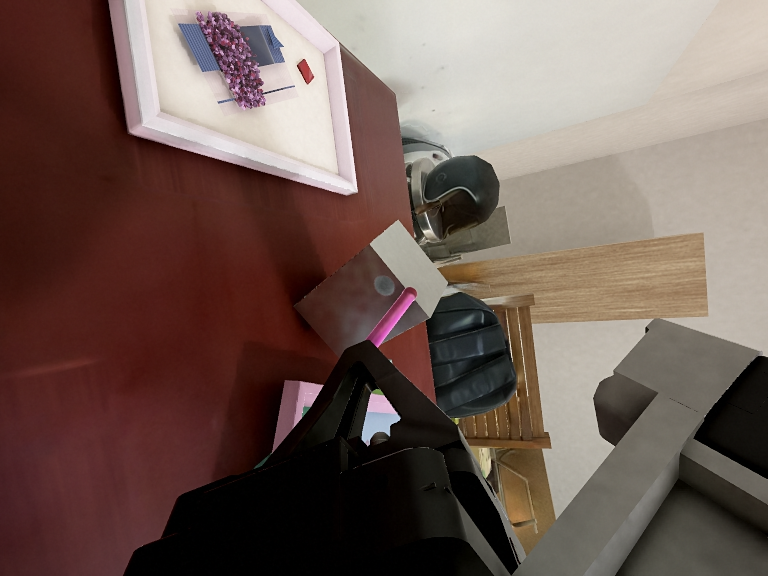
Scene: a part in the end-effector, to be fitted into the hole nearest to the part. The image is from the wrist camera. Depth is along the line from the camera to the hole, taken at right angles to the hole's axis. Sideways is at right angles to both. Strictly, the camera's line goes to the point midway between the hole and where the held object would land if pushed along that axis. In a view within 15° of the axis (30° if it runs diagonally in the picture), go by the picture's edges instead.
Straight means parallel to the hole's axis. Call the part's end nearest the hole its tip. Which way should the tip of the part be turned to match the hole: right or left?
Left

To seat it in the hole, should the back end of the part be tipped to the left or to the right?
right

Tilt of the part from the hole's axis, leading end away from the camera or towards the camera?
Towards

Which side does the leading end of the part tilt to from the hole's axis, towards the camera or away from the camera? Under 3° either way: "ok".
Towards

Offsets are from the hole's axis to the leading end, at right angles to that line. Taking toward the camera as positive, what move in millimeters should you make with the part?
-17.8 mm

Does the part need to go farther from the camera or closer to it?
Farther from the camera, by 17.8 mm.

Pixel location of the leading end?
(412, 291)

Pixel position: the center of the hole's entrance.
(384, 285)

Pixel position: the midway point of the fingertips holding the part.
(365, 353)

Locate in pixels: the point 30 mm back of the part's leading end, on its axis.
(381, 330)

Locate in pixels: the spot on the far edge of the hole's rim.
(379, 292)

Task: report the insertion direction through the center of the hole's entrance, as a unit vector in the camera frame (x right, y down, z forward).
[0.38, -0.46, 0.80]

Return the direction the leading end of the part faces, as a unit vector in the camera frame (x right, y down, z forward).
[0.55, -0.65, 0.52]

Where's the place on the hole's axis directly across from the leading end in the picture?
(376, 295)

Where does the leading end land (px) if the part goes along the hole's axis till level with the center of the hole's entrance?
(419, 280)
